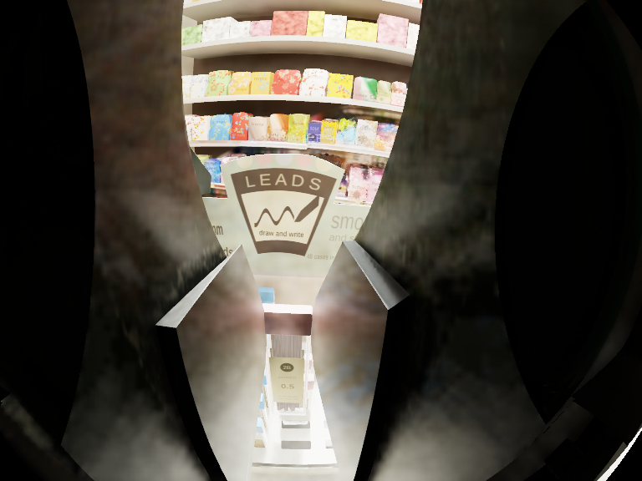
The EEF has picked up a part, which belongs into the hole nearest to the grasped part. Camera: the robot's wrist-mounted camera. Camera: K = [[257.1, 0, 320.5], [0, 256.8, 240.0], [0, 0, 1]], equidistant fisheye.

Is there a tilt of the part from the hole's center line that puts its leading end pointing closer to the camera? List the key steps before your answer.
If it were straight, the part would be seen about 21° from end-on
It's seen about 29° from end-on
Its top leans 29 - 21 = 8° farther from the camera, so its leading end points closer to the camera
=> Yes
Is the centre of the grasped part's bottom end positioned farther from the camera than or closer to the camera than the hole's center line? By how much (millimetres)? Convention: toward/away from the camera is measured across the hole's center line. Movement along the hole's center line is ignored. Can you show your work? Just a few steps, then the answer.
Leading end at [288, 411], hole at [295, 424]
Gap along the axis ≈ 25.5 mm
Pushed straight in, it lands at [289, 425]
Its miss has a component of 1.2 px closer to the camera
Scale that way ≈ 1.42 px/mm
Offset = 1.2 / 1.42 = 0.8 mm
=> 0.8 mm closer
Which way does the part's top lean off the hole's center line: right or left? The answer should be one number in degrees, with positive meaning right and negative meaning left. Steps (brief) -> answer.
Leading end at [288, 411]
50 mm back along its center line: [286, 353]
If it were straight, that would be at [288, 365]
The difference has a component of 1.9 px left
At about 2.55 px/mm, that's 1.9 / 2.55 = 0.7 mm
Its top leans asin(0.7 / 50) = 1° that way, so its leading end points right
=> -1
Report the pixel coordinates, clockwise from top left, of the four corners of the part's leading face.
[272, 406], [305, 407], [305, 416], [271, 415]
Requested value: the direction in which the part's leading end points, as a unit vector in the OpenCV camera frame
[-0.07, 0.92, 0.39]
